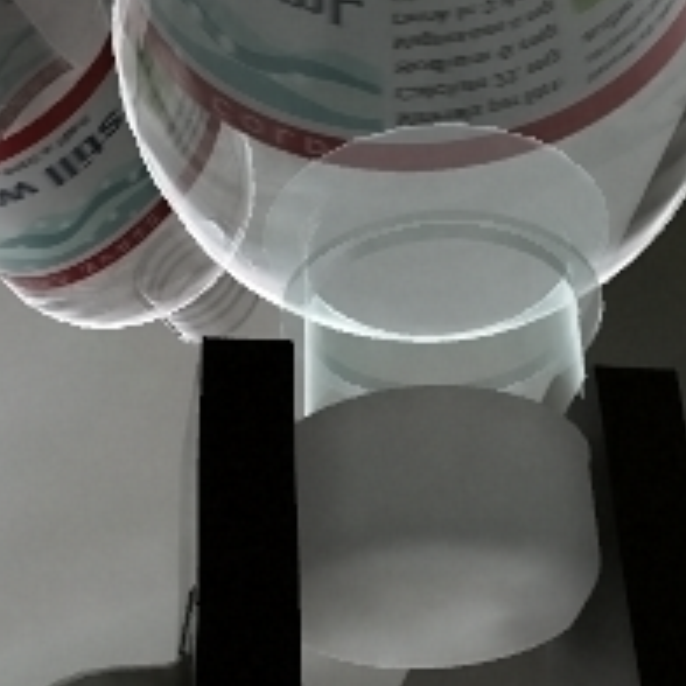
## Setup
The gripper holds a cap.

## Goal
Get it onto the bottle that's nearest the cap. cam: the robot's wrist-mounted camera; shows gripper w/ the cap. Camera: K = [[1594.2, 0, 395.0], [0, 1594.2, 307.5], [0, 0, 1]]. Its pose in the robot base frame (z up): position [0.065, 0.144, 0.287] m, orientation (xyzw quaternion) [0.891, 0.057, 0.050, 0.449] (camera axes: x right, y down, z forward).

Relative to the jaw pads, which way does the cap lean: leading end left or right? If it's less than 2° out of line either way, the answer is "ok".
ok
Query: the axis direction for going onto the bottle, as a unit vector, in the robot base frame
[0.00, 0.00, -1.00]
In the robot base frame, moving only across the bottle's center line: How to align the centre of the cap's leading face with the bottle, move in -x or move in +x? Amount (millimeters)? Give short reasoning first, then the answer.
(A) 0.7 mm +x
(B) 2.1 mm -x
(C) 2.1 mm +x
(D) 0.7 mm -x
Move right ≈ 2.2 mm, along [0.98, 0.20, 0.00]
Move away from the camera ≈ -0.4 mm, along [0.20, -0.98, 0.00]
x: 2.2 × 0.98 + -0.4 × 0.2 = 2.1 mm
Answer: C
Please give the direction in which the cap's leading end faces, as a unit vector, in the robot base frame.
[-0.01, 0.00, -1.00]
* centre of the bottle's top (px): [441, 324]
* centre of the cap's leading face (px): [425, 478]
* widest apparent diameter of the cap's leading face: 335 px
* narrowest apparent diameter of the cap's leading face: 170 px
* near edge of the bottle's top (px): [435, 221]
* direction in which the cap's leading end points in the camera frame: [-0.05, -0.80, 0.59]
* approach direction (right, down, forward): [-0.04, -0.80, 0.59]
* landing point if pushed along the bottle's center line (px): [416, 328]
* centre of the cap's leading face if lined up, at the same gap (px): [451, 474]
